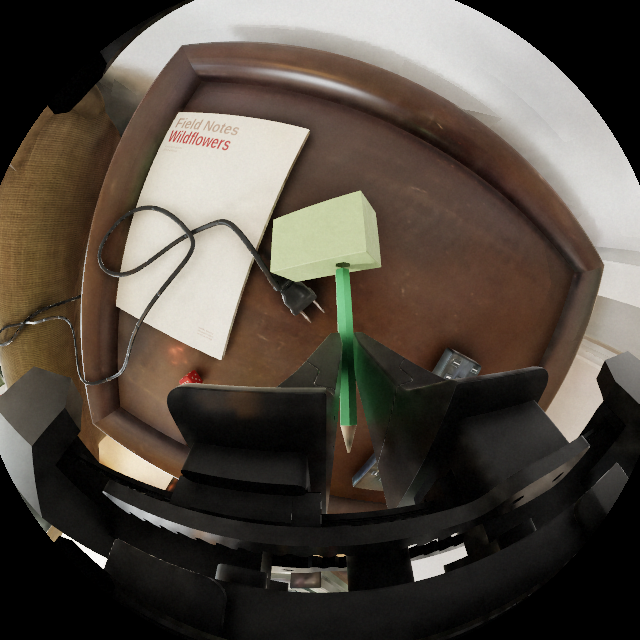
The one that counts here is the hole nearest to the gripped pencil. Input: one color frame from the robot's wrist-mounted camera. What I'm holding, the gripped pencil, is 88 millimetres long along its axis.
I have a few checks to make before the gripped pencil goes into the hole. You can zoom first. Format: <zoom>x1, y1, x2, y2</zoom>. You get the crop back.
<zoom>300, 230, 400, 330</zoom>
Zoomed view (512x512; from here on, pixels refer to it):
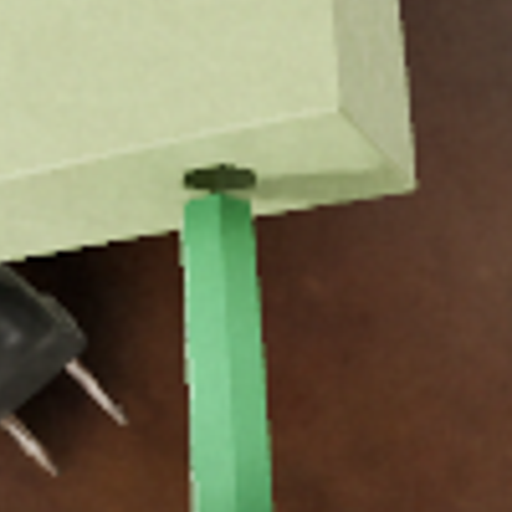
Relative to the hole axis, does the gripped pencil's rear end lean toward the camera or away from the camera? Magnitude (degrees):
Toward, 14°
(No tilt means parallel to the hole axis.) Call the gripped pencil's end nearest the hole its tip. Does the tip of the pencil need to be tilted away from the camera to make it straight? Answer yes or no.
no
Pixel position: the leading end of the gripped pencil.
[215, 212]
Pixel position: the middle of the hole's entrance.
[220, 179]
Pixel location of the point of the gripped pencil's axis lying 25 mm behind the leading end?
[228, 439]
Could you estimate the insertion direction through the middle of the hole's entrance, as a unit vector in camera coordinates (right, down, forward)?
[-0.01, -0.99, 0.12]
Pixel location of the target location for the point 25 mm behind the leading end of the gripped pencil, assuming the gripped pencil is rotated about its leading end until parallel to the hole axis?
[223, 455]
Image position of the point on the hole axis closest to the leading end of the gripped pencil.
[221, 201]
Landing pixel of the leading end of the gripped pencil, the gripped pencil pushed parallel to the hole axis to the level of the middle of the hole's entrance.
[215, 190]
